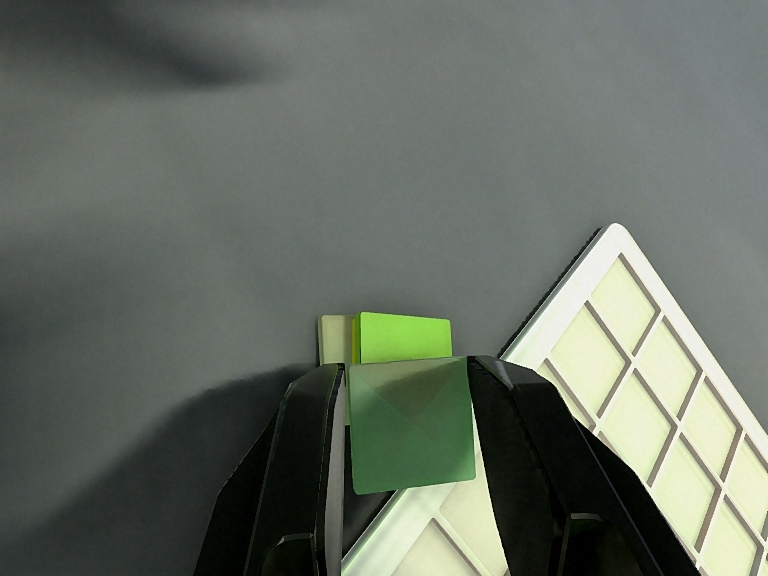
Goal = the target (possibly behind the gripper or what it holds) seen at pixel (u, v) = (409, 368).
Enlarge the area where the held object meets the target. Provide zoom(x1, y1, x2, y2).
zoom(240, 216, 600, 576)
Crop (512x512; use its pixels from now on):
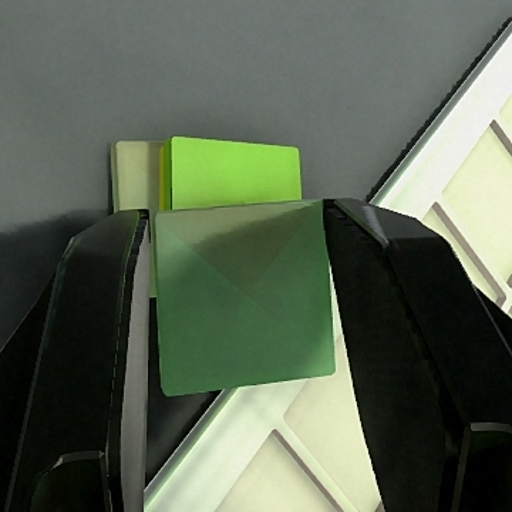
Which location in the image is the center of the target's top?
x=241, y=217
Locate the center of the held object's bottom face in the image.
x=241, y=291
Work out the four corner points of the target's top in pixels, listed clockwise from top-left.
x=170, y=134, x=299, y=146, x=308, y=295, x=172, y=300
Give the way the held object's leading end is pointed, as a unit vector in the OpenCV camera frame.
[-0.20, 0.05, 0.98]
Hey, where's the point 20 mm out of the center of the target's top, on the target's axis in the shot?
x=311, y=203
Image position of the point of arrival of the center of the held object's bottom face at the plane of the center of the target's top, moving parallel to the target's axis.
x=213, y=291
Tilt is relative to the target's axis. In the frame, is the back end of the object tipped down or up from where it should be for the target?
down
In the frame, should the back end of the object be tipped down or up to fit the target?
up
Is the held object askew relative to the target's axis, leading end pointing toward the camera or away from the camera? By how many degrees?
Away, 18.5°
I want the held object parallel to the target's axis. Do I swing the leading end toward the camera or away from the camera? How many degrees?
Toward, 18.5°
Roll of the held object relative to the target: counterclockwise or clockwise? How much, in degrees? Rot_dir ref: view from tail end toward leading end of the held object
Counterclockwise, 6.2°
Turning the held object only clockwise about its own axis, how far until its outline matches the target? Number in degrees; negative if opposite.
6.2
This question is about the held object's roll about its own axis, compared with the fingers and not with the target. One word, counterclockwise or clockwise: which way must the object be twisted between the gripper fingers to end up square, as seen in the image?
clockwise
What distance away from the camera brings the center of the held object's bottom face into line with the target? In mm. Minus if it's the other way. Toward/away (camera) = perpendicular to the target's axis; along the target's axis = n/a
7
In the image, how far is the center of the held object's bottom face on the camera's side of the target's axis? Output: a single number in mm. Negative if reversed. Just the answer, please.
7
